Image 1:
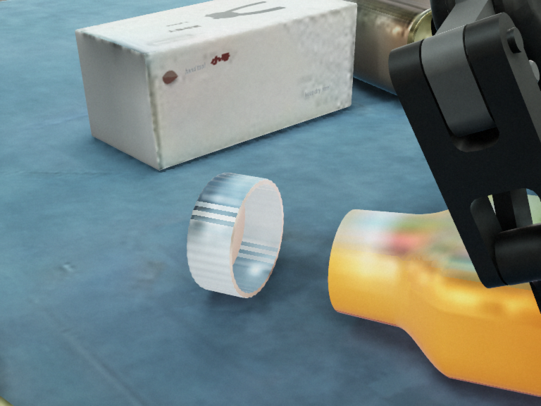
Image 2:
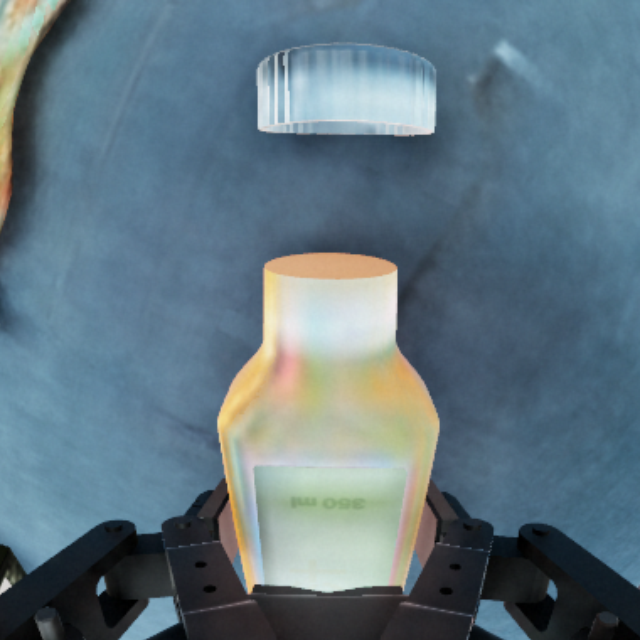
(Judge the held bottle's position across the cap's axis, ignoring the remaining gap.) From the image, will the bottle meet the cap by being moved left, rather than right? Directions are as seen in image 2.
No
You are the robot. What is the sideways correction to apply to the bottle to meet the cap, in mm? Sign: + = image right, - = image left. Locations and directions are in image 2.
+4 mm
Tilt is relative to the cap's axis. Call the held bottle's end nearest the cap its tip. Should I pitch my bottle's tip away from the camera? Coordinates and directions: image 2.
No.
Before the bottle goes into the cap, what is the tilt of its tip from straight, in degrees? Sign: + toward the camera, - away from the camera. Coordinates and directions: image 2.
-2°
